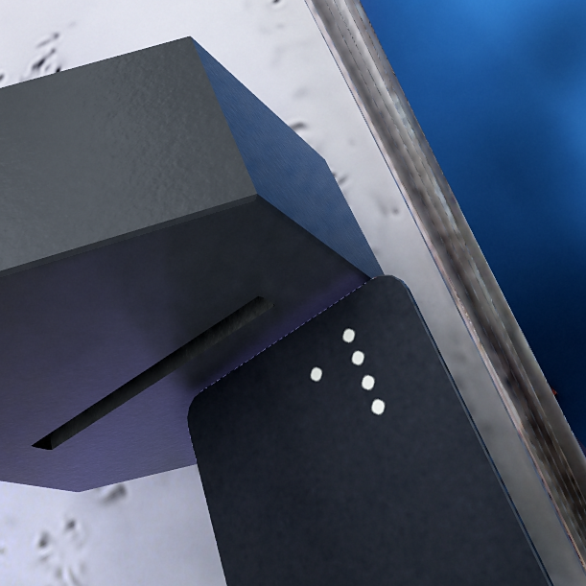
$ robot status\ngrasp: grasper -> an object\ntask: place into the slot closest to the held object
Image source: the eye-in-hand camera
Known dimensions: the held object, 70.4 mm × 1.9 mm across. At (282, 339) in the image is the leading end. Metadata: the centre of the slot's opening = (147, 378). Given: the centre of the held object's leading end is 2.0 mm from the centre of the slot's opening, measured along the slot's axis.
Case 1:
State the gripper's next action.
Twist the object 6° clockwise, as seen from its tail end. Shift the object 34.9 mm to the left. Then push it straight in.
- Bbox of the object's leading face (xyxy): [188, 269, 388, 399]
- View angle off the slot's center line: 63°
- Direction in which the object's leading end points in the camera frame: [-0.27, -0.76, 0.59]
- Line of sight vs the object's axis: 64°
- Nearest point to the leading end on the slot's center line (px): (149, 385)
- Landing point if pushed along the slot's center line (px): (279, 332)
